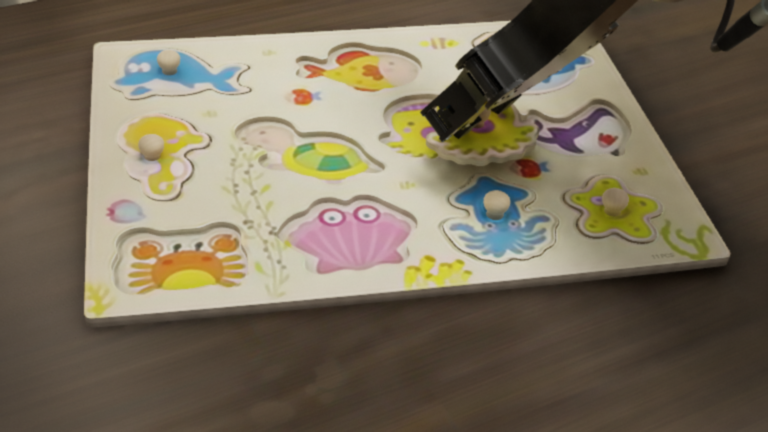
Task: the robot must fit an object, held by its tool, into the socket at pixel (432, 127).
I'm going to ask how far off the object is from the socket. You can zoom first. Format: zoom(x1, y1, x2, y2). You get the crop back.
zoom(320, 0, 620, 300)
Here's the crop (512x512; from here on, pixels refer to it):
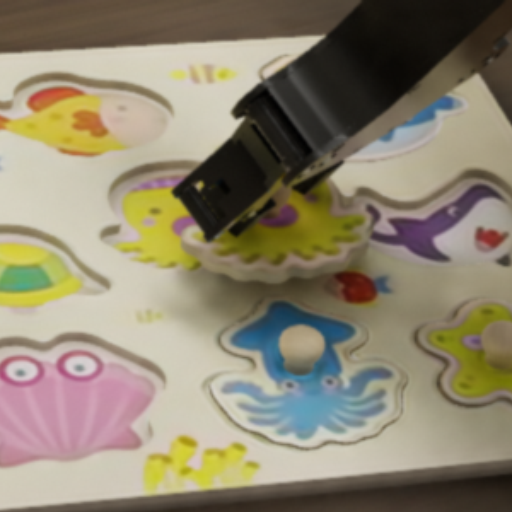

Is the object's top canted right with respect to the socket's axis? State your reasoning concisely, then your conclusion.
Lower end at [271, 224]
10 mm back along its center line: [276, 198]
If it were straight, that would be at [275, 197]
The difference has a component of 0.9 px right
At about 3.37 px/mm, that's 0.9 / 3.37 = 0.3 mm
Its top leans asin(0.3 / 10) = 2° that way, so its lower end points left
Final answer: Yes

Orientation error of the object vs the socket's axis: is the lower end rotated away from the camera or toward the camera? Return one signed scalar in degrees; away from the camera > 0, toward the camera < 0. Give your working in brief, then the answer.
Lower end at [271, 224]
10 mm back along its center line: [276, 198]
If it were straight, that would be at [275, 197]
The difference has a component of 1.1 px toward the camera
At about 1.93 px/mm, that's 1.1 / 1.93 = 0.6 mm
Its top leans asin(0.6 / 10) = 3° that way, so its lower end points away from the camera
Final answer: 3

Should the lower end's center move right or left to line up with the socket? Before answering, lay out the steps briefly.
Lower end at [271, 224], socket at [191, 216]
Gap along the axis ≈ 12.6 mm
Pushed straight in, it lands at [267, 257]
Its miss has a component of 80.0 px right
Scale that way ≈ 3.23 px/mm
Offset = 80.0 / 3.23 = 24.8 mm
Final answer: Left

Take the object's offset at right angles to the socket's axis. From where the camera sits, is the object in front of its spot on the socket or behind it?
in front

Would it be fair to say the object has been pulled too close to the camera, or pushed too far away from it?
pulled
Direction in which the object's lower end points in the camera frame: [-0.07, 0.71, 0.70]
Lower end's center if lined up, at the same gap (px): [194, 183]
